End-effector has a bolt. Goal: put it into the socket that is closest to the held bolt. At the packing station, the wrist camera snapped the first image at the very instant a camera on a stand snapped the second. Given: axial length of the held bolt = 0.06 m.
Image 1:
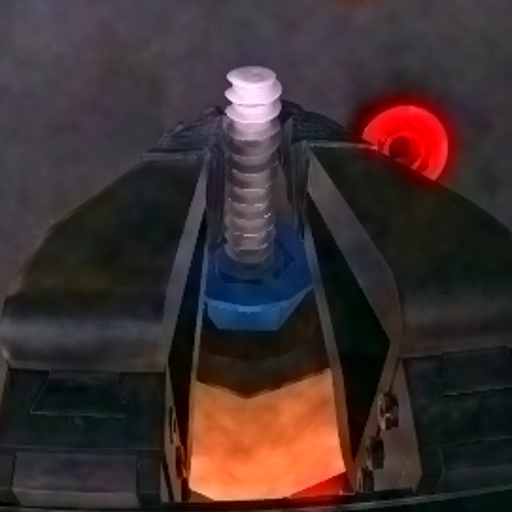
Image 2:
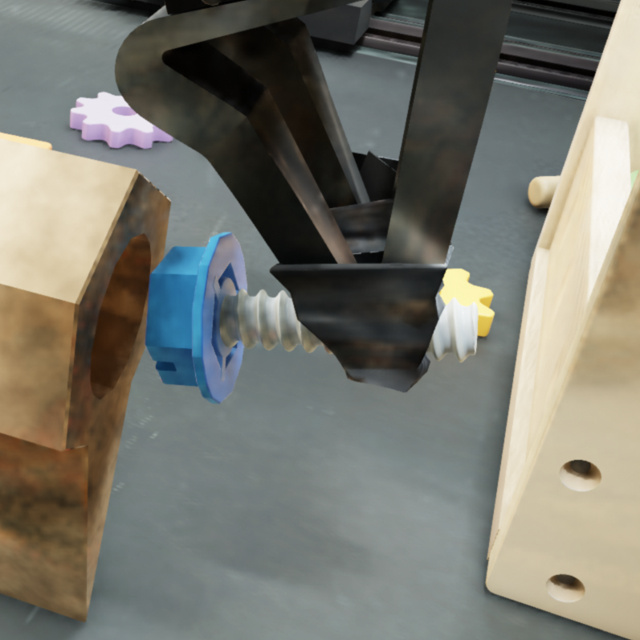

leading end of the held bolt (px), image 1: (248, 297)
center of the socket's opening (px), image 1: (248, 322)
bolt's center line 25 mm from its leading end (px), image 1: (250, 216)
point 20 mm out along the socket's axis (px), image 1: (249, 253)
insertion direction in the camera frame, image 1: [-0.01, 0.95, 0.30]
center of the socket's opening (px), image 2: (122, 316)
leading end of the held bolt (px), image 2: (165, 314)
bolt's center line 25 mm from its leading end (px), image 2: (286, 320)
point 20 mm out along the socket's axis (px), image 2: (214, 340)
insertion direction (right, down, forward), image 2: [-0.94, -0.25, 0.25]
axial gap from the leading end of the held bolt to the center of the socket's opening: 9.1 mm
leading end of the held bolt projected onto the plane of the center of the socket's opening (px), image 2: (123, 303)
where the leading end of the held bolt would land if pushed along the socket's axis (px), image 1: (247, 328)

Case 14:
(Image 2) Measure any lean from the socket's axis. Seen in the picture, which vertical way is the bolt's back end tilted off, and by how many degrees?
Up, 11°

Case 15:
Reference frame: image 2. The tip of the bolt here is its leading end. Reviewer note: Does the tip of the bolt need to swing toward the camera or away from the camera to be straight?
The tip needs to swing 7° toward the camera.

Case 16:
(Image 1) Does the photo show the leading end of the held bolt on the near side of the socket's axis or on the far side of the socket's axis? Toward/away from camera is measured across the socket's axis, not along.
near side

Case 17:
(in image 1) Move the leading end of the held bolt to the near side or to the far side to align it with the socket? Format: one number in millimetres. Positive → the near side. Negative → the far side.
-3.0
